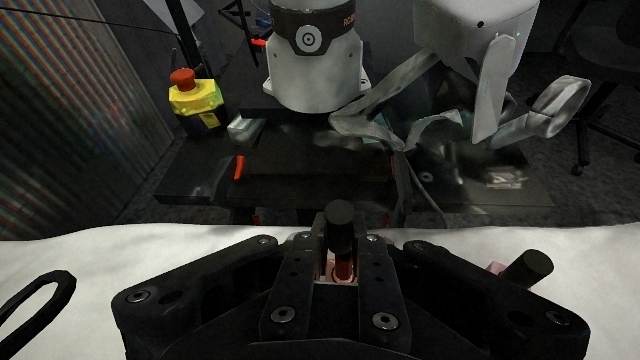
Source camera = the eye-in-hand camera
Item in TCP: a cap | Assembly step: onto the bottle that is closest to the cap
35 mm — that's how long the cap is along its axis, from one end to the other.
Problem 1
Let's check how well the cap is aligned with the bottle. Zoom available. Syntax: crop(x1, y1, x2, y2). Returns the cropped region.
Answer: crop(290, 200, 390, 300)
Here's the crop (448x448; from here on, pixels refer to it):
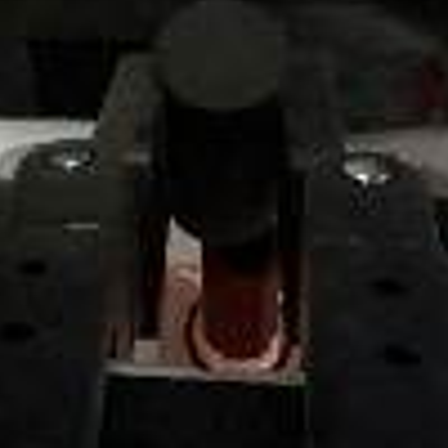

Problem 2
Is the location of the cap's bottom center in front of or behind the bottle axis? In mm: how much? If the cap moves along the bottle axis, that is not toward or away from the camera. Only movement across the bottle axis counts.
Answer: behind, 2.1 mm

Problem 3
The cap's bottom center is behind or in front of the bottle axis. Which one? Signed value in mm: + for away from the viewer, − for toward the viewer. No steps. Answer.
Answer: 2.1

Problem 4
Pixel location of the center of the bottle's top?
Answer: (242, 247)

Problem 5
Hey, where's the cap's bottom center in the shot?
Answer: (222, 190)

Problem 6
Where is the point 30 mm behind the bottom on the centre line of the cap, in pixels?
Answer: (221, 72)

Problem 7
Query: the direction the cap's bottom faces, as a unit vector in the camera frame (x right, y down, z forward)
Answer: [0.06, 0.66, 0.75]

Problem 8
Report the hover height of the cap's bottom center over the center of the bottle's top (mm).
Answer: 13.0 mm

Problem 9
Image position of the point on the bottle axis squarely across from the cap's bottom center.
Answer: (244, 205)

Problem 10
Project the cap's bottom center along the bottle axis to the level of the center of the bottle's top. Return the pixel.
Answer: (221, 233)

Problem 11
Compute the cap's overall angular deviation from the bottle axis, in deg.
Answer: 0 deg

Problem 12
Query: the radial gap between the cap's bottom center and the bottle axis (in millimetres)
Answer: 3.7 mm
